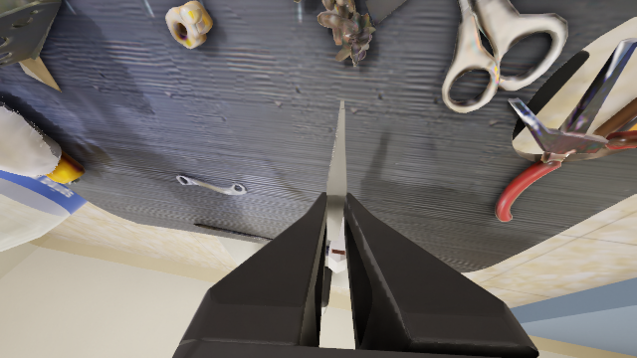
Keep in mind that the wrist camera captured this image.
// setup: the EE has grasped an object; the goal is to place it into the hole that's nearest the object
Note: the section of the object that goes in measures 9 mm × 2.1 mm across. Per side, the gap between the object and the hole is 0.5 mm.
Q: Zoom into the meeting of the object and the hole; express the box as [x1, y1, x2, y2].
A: [260, 170, 360, 270]
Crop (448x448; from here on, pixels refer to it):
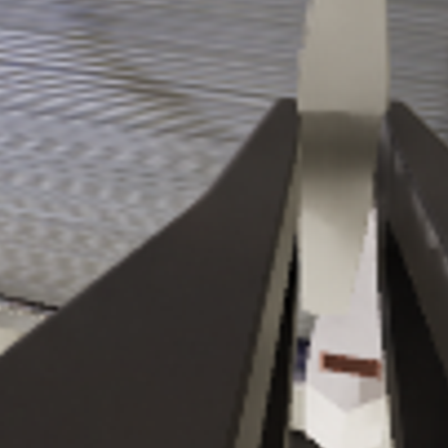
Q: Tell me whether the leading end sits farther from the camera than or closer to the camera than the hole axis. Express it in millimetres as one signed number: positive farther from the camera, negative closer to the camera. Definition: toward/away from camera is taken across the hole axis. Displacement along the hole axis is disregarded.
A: 3
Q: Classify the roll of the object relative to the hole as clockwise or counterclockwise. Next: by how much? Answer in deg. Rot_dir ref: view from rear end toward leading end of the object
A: Counterclockwise, 6.9 deg
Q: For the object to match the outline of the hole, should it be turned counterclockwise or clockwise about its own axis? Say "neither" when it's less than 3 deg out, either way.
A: Clockwise
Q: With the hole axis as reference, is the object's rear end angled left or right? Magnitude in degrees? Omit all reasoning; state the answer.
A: Right, 0.8 deg
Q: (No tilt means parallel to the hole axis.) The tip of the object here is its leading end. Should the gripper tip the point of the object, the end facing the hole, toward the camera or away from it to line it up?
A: Toward the camera
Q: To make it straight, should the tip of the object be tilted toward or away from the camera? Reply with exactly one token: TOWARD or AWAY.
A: TOWARD
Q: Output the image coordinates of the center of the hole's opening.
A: (349, 365)
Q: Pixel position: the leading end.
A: (326, 309)
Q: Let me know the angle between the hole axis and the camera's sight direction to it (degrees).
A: 22.8 deg
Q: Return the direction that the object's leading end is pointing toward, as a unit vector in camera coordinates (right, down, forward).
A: [0.03, 0.62, 0.78]
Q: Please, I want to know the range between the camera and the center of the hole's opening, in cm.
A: 17.2 cm
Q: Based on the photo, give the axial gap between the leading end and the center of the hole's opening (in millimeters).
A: 16 mm
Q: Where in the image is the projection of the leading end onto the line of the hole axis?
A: (352, 327)
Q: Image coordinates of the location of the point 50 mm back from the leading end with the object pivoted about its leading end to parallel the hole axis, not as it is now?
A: (332, 138)
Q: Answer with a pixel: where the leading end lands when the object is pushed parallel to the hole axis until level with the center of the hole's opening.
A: (324, 348)
